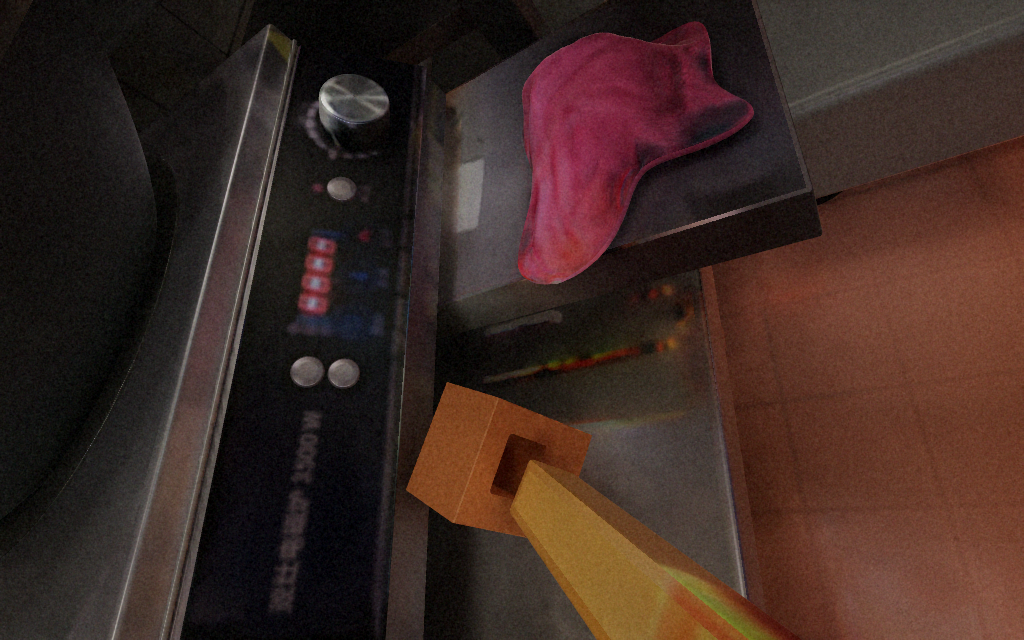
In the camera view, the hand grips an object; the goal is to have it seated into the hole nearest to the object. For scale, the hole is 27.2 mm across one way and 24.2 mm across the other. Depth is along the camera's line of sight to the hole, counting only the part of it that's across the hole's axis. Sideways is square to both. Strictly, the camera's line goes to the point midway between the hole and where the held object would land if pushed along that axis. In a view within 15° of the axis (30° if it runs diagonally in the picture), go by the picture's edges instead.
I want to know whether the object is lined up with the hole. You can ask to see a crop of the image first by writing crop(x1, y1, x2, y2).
crop(440, 310, 770, 640)
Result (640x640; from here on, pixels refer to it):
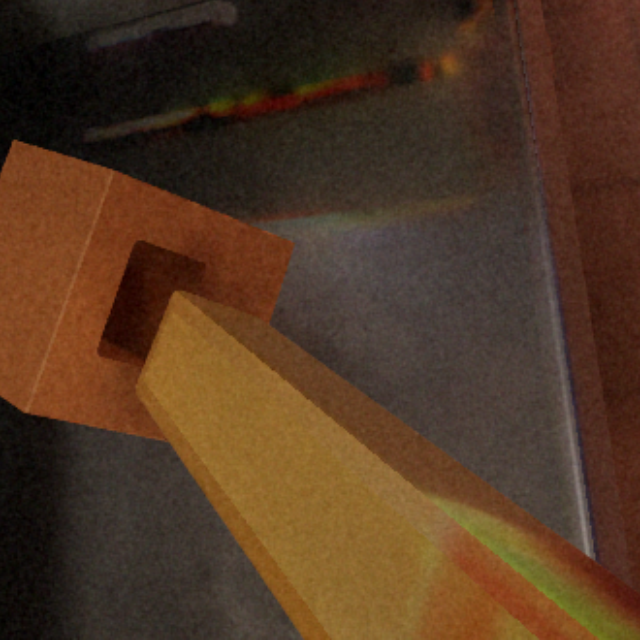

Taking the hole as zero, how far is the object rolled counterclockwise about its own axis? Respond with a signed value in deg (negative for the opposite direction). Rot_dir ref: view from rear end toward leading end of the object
1

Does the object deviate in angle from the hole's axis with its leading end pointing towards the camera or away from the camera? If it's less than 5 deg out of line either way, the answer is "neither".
away

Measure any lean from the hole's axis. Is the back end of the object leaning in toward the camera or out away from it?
toward

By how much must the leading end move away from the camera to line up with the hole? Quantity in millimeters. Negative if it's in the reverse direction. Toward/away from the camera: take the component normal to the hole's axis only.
-6.2

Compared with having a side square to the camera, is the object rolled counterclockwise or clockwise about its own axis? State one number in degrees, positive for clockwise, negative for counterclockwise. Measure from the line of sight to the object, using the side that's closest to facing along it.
-24

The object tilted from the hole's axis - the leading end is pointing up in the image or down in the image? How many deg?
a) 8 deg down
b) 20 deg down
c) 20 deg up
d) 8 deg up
d

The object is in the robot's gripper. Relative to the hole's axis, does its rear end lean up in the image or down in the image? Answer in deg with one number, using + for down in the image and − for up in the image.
8
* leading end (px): [196, 354]
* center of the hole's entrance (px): [153, 307]
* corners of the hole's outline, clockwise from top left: [135, 238], [208, 263], [170, 374], [94, 355]
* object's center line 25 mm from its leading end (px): [236, 394]
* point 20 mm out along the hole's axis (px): [210, 333]
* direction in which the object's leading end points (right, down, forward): [-0.27, -0.01, 0.96]
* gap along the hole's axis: 12.4 mm
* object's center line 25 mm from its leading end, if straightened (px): [275, 392]
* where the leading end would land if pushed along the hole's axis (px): [162, 337]
